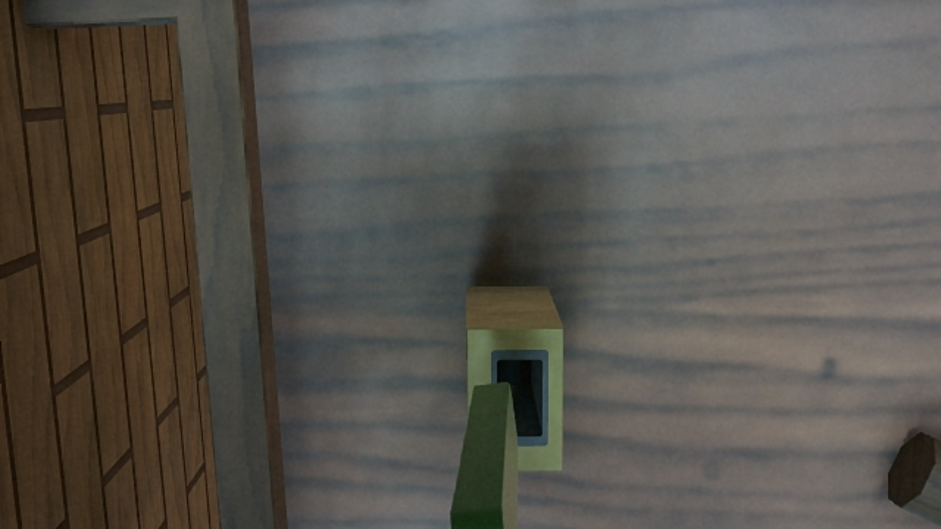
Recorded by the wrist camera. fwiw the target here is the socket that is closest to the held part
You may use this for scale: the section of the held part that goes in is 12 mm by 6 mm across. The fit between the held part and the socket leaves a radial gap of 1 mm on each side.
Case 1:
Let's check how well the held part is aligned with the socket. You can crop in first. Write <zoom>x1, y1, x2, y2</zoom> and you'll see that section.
<zoom>400, 289, 640, 529</zoom>
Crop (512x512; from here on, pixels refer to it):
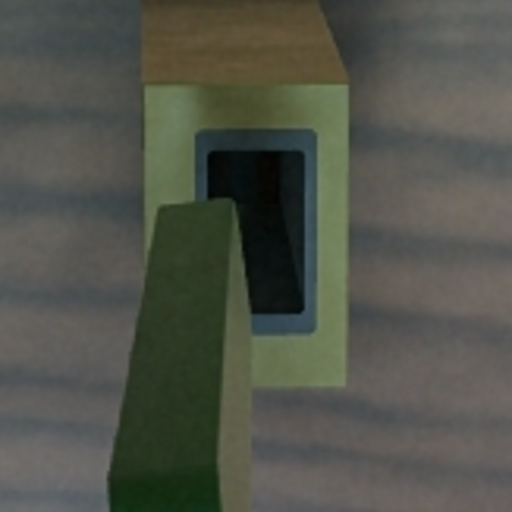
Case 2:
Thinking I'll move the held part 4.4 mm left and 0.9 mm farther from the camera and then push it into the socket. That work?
Not yet. That move goes the wrong way. Tilt the held part's back end 3° right, pivoting on its leading end. Twist it 7° clockwise, as seen from its back end. Move the held part 4.4 mm right and 0.9 mm farther from the camera. Then guide it straight in.
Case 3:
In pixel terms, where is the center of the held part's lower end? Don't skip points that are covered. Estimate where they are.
[205, 268]
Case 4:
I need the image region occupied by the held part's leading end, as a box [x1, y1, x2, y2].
[159, 201, 252, 334]
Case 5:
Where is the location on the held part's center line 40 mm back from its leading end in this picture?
[189, 447]
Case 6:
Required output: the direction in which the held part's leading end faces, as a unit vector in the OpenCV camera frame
[0.05, -0.14, 0.99]
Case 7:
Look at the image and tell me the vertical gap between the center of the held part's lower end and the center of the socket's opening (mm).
11.0 mm
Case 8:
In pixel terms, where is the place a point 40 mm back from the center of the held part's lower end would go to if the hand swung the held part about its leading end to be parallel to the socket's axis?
[223, 460]
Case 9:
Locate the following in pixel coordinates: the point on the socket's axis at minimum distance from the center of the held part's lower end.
[262, 272]
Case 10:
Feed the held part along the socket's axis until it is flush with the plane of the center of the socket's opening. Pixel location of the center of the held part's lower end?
[202, 228]
